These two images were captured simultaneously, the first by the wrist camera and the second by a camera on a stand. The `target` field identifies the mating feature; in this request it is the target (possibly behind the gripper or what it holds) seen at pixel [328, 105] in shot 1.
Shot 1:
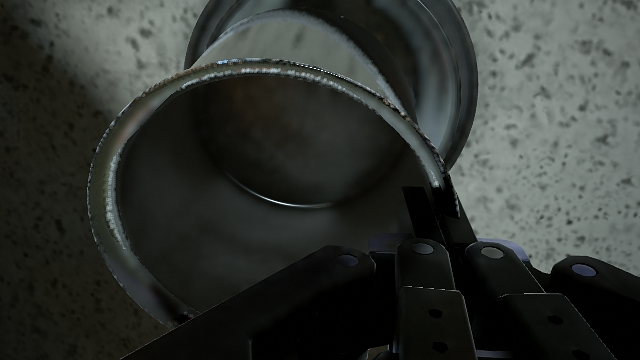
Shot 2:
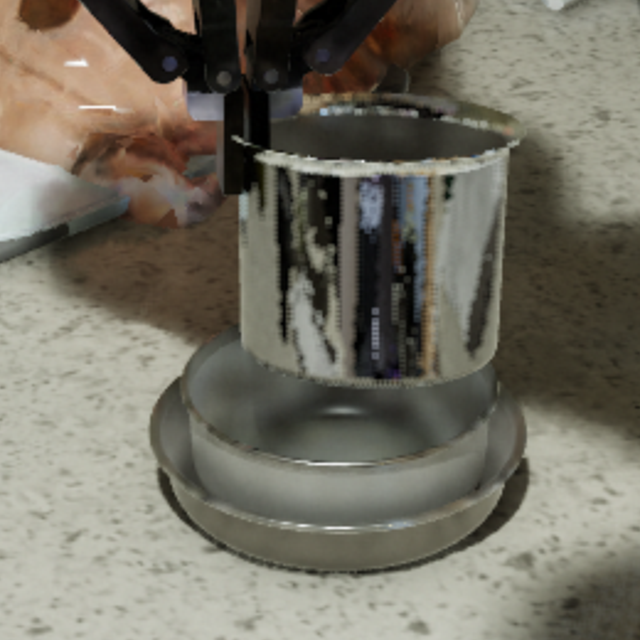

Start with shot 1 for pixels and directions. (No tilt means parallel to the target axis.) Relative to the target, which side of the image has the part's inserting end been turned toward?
Right
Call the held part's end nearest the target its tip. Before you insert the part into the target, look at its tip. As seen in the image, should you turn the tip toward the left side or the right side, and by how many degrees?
The left side, 2.8 degrees
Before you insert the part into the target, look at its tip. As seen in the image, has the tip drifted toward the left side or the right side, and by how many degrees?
The right side, 2.8 degrees
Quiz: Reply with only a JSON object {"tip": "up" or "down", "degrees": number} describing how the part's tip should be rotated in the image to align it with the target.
{"tip": "down", "degrees": 10.4}
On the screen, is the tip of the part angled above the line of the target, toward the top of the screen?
Yes
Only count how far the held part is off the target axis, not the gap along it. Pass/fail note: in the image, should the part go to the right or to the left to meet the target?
To the right
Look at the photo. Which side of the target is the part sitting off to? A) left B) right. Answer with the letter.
A
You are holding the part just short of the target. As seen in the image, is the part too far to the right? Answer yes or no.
No
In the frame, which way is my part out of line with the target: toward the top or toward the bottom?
bottom
